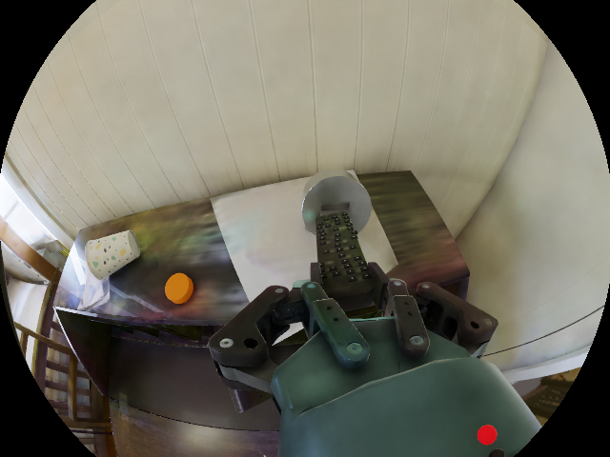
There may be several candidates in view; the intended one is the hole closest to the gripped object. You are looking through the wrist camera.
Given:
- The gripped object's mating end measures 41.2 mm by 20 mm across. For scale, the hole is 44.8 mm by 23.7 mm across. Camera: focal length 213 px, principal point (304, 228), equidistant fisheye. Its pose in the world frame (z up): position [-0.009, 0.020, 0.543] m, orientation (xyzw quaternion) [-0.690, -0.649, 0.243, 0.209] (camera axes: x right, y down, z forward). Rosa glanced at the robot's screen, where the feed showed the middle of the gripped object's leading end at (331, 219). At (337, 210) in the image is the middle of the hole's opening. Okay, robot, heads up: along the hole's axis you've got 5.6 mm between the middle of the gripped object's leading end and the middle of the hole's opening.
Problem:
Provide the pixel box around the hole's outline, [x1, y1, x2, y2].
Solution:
[319, 201, 354, 220]

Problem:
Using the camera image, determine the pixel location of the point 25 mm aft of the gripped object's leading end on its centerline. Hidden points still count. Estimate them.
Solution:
(333, 228)

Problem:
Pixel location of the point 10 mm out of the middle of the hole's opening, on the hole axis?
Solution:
(338, 214)

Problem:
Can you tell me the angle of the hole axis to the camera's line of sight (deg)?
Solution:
25°

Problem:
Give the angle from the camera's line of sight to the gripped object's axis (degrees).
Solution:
26°

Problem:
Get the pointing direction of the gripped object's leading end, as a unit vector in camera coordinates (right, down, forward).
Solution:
[0.02, -0.46, 0.89]

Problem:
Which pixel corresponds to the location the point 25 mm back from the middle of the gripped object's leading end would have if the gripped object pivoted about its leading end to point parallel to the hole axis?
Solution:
(334, 228)

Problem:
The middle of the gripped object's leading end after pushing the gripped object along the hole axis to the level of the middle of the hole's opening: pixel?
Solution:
(331, 217)

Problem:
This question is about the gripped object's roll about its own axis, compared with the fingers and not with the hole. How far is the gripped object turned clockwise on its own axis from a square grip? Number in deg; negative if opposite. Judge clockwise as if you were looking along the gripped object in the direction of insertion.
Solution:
-15

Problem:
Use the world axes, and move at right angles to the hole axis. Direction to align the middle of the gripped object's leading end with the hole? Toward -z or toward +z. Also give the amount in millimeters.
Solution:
+z, 8 mm

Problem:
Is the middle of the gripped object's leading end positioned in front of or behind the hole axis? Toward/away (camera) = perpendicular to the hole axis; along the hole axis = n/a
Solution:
behind

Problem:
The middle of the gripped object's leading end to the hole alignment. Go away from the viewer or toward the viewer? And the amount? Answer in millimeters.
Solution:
toward, 7 mm

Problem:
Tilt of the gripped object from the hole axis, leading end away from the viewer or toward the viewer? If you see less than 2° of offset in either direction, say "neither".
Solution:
neither

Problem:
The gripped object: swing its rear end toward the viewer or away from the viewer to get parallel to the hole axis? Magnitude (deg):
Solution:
away, 1°

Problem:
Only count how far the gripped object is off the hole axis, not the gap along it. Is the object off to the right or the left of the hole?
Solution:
It's off to the left.

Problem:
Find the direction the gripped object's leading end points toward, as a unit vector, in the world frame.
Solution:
[-0.90, 0.02, -0.43]

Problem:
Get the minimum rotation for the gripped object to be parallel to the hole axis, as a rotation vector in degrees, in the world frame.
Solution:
[-1, 1, 1]

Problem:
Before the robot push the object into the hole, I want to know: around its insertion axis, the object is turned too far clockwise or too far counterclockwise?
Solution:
Too far counterclockwise

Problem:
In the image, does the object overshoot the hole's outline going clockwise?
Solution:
No.

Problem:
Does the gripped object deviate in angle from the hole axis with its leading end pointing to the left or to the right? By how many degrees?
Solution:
right, 1°
